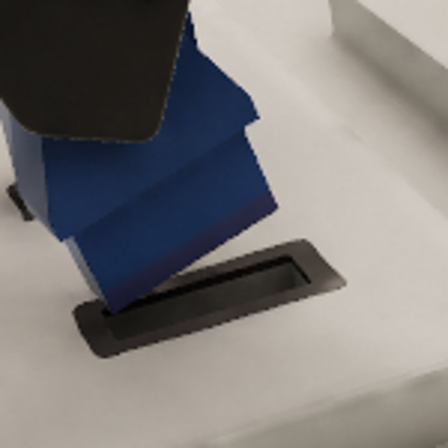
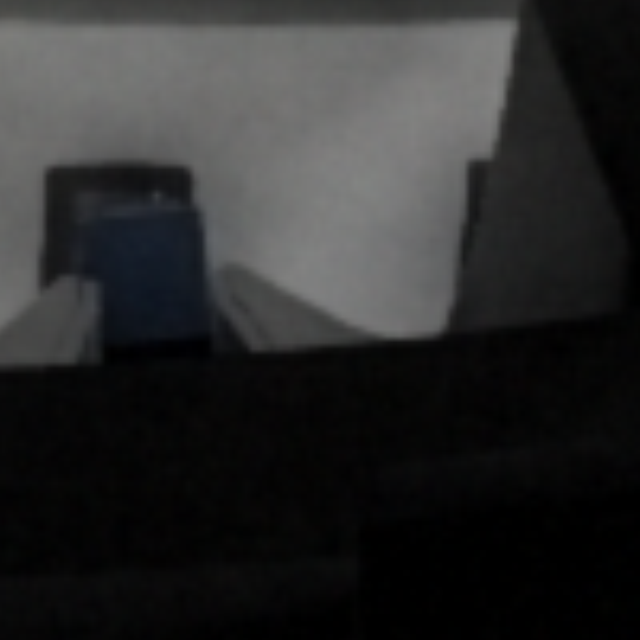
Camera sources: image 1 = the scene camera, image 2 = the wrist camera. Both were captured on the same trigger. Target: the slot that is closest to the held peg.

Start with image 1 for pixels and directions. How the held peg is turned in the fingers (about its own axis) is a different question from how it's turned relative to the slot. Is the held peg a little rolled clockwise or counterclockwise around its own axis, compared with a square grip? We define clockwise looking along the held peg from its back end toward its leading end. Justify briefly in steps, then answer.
Across its leading end, its midline runs from x=101, y=301 to x=265, y=197
Square in the fingers, that would run from x=99, y=299 to x=267, y=199
So it's rolled about 3° counterclockwise
=> counterclockwise
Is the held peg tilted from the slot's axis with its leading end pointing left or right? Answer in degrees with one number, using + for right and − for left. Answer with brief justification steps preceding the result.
Leading end at x=183, y=249
10 mm back along its center line: x=140, y=162
If it were straight, that would be at x=162, y=151
The difference has a component of 23.6 px left
At about 10.92 px/mm, that's 23.6 / 10.92 = 2.2 mm
Its back end leans asin(2.2 / 10) = 13° that way, so its leading end points right
=> +13
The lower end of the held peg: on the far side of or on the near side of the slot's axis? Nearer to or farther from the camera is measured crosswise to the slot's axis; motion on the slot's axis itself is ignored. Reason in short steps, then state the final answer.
Image 1: leading end at x=183, y=249, slot at x=205, y=297
Image 2: leading end at x=151, y=307, slot at x=114, y=290
Let g be the gap along the axis, d the offset away from image 1's camera, and s the offset to the right in image 1
s ≈ -1.0 mm
In image 1 it looks 4.8 mm out along the axis: 0.9 g + 0.44 d = 4.8
In image 2 it looks 2.9 mm across the axis (right is positive): 0.96 d - 0.28 s = 2.9
Solving: g = 4.0 mm, d = 2.7 mm
=> far side
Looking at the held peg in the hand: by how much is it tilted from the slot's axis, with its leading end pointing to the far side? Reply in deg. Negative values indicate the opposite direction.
+4
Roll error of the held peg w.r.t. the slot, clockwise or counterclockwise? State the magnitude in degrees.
8° counterclockwise
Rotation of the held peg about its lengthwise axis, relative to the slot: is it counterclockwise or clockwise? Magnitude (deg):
8° counterclockwise
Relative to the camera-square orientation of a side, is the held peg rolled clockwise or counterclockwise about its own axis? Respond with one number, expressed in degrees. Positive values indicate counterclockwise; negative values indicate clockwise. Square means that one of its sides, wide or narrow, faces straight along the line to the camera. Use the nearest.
+12
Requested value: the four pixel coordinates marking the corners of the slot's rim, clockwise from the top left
x=98, y=310, x=289, y=253, x=314, y=283, x=116, y=343
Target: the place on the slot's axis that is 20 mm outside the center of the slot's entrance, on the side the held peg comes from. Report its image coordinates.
x=163, y=98
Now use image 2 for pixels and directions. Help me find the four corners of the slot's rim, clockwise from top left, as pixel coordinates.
x=73, y=189, x=164, y=190, x=155, y=386, x=66, y=386
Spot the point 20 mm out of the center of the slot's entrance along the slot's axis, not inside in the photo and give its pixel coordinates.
x=125, y=409
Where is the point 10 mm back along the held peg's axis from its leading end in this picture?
x=155, y=339
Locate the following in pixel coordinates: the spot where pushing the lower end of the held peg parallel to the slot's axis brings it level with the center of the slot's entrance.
x=149, y=285
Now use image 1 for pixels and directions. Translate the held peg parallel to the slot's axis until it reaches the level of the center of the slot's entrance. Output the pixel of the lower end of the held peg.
x=191, y=287
